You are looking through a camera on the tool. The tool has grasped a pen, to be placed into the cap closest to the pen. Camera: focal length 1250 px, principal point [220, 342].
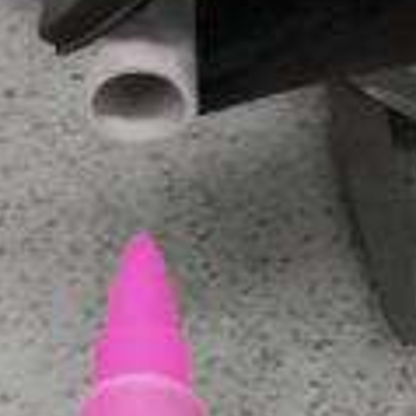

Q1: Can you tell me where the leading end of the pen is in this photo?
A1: [141, 236]

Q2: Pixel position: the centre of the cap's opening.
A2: [139, 105]

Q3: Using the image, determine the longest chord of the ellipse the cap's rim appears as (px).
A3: 94 px

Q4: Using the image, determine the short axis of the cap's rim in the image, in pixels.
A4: 67 px

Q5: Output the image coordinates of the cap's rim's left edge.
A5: [91, 104]

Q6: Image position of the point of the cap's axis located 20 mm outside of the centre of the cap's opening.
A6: [138, 224]

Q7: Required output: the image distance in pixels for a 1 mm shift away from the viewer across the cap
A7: 5.3

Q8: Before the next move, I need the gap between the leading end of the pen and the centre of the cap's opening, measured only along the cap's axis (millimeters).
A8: 17.9 mm

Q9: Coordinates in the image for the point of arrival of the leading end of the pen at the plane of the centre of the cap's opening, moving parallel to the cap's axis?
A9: [141, 132]

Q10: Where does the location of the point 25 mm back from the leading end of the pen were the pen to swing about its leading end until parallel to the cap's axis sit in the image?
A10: [140, 404]

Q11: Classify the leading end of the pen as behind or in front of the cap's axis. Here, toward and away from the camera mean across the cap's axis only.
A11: Behind

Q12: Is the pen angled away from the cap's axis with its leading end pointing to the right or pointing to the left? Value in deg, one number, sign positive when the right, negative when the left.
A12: 0
